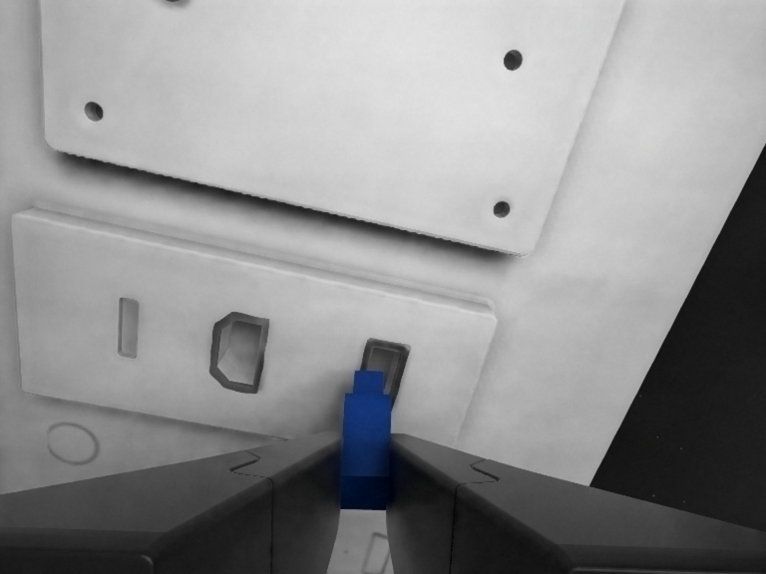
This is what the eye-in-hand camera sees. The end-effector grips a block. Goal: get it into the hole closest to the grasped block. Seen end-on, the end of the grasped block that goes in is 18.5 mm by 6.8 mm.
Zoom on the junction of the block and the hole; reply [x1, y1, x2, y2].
[270, 250, 520, 500]
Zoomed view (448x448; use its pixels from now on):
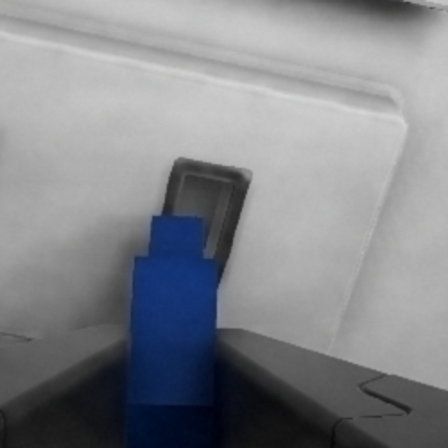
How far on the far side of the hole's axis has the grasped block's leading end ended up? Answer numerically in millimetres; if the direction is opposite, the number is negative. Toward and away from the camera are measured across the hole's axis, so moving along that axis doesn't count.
0
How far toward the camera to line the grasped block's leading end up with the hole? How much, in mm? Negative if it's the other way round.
0
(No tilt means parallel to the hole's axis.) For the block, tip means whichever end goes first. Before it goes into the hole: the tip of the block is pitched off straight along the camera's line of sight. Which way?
Toward the lens
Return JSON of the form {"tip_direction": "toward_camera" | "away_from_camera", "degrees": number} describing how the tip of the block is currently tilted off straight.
{"tip_direction": "toward_camera", "degrees": 6.5}
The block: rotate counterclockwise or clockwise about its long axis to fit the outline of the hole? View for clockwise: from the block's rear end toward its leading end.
Clockwise
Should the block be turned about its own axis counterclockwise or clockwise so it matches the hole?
Clockwise
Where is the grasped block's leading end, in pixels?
[175, 269]
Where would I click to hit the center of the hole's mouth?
[195, 234]
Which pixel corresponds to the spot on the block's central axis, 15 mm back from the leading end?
[172, 355]
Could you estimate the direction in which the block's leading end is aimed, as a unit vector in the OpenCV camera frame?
[0.00, -0.46, 0.89]
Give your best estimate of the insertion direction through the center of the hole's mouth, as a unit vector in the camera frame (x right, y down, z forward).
[-0.01, -0.36, 0.93]
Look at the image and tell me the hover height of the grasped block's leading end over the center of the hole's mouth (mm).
8
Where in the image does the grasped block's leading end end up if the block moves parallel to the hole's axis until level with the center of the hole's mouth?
[176, 235]
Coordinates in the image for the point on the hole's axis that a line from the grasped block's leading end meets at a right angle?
[195, 268]
